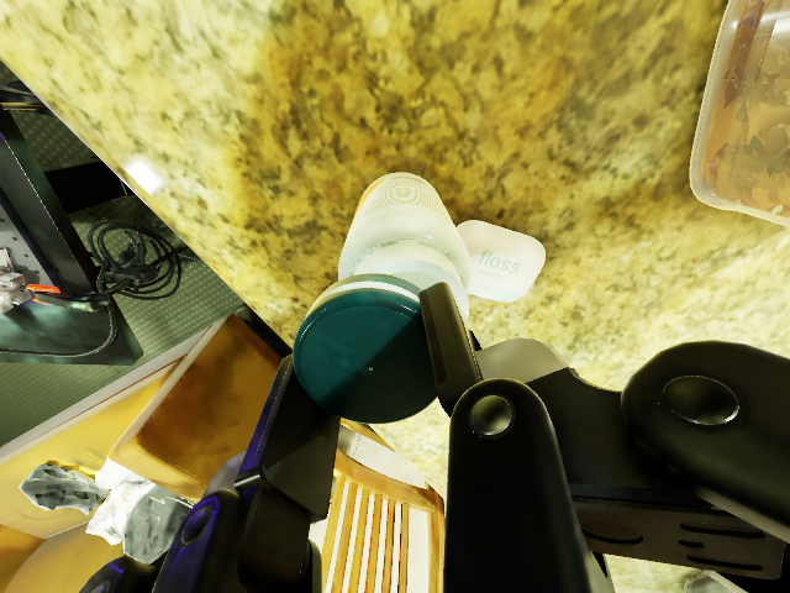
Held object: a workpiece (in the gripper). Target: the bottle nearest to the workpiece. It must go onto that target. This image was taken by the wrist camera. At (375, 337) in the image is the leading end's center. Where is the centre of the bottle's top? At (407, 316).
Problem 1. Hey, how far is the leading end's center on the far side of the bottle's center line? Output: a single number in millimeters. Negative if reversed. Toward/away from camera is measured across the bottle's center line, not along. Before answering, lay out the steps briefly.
Leading end at (375, 337), bottle at (407, 316)
Gap along the axis ≈ 8.0 mm
Pushed straight on, it lands at (377, 321)
Its miss has a component of 5.5 px to the far side
Scale that way ≈ 2.57 px/mm
Offset = 5.5 / 2.57 = 2.1 mm
Answer: 2.1
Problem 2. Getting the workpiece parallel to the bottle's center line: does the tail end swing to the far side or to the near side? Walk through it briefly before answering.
Leading end at (375, 337)
10 mm back along its center line: (372, 358)
If it were straight, that would be at (373, 362)
The difference has a component of 3.6 px to the near side
At about 2.78 px/mm, that's 3.6 / 2.78 = 1.3 mm
Its tail end leans asin(1.3 / 10) = 7° that way, so its leading end points to the far side
Answer: far side
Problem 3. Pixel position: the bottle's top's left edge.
(345, 315)
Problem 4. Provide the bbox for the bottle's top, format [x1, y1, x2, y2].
[346, 260, 469, 360]
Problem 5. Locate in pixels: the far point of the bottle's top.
(405, 361)
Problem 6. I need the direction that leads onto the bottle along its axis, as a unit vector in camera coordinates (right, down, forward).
[0.00, -0.53, 0.85]
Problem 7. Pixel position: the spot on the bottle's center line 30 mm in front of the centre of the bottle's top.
(411, 393)
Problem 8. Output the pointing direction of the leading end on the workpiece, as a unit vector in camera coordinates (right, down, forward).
[0.03, -0.42, 0.91]
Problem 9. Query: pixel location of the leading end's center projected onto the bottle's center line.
(408, 332)
